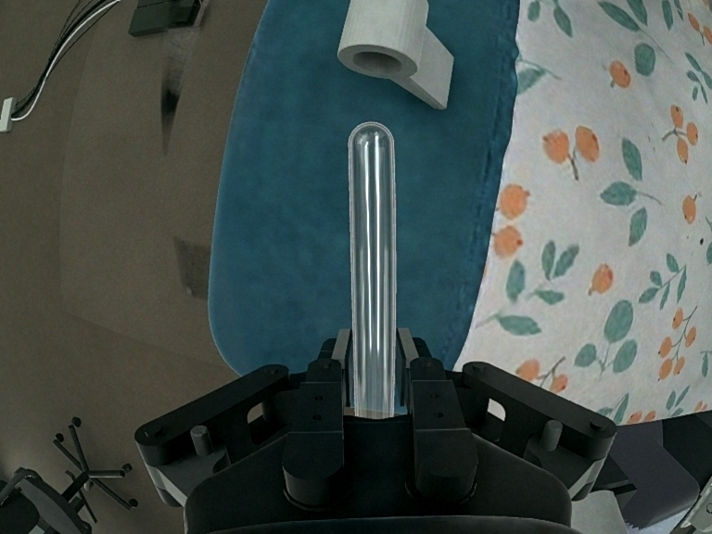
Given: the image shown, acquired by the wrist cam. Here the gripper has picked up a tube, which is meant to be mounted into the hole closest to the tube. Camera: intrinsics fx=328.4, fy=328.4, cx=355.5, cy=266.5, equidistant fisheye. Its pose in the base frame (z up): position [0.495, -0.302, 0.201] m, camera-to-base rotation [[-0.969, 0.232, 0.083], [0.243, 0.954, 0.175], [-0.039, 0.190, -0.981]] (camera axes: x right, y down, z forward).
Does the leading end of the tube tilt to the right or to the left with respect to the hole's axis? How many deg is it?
Left, 12°

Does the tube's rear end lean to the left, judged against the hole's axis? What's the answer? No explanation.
No

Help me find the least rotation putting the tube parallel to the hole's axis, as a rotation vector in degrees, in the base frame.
[-1, 1, -12]

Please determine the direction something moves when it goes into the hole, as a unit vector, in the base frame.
[-0.42, -0.91, 0.00]

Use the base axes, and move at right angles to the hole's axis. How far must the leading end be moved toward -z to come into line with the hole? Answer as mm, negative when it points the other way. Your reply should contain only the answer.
+8

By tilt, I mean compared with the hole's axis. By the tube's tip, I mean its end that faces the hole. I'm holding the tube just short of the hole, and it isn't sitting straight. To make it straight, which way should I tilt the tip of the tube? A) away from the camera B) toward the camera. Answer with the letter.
B

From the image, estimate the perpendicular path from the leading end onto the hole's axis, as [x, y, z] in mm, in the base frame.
[2.5, -1.1, -7.6]

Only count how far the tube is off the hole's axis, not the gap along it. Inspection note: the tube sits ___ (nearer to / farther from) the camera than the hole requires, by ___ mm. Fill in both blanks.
Nearer to, 8 mm

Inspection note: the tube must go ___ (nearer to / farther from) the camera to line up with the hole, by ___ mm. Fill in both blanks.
Farther from, 8 mm

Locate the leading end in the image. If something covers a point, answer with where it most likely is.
(370, 122)

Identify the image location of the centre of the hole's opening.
(377, 63)

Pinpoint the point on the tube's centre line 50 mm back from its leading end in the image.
(373, 236)

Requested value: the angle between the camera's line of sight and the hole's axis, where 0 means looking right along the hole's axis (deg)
66°

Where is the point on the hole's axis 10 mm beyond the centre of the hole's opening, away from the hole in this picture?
(373, 81)

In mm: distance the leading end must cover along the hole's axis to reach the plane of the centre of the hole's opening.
33 mm

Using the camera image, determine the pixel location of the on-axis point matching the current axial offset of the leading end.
(364, 125)

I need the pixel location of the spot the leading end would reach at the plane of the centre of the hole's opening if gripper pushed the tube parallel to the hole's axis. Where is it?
(383, 57)

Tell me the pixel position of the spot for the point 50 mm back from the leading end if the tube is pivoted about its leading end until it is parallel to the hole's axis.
(349, 234)
